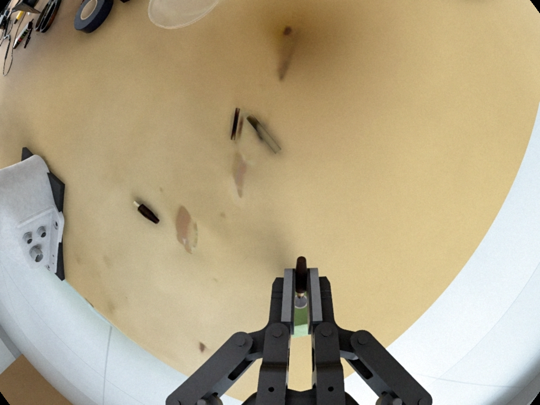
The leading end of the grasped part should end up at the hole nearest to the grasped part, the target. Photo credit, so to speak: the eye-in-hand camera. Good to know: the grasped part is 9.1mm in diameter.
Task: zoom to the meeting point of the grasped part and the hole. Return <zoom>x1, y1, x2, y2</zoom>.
<zoom>240, 260, 340, 360</zoom>
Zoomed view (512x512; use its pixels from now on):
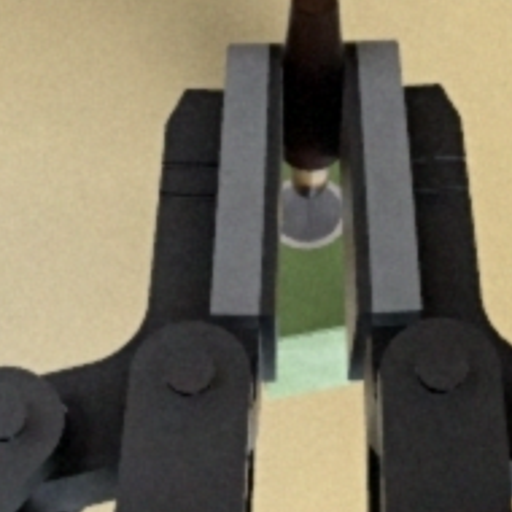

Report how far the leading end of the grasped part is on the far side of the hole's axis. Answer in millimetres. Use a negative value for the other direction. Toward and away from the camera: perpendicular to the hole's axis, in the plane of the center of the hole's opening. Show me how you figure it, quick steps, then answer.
Leading end at [309, 183], hole at [307, 211]
Gap along the axis ≈ 24.1 mm
Pushed straight in, it lands at [306, 254]
Its miss has a component of 42.6 px closer to the camera
Scale that way ≈ 5.43 px/mm
Offset = 42.6 / 5.43 = 7.8 mm
Answer: -7.8
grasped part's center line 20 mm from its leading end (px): [311, 108]
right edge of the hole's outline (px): [342, 212]
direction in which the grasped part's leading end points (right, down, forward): [0.09, 0.80, 0.60]
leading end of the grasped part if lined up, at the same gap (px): [309, 137]
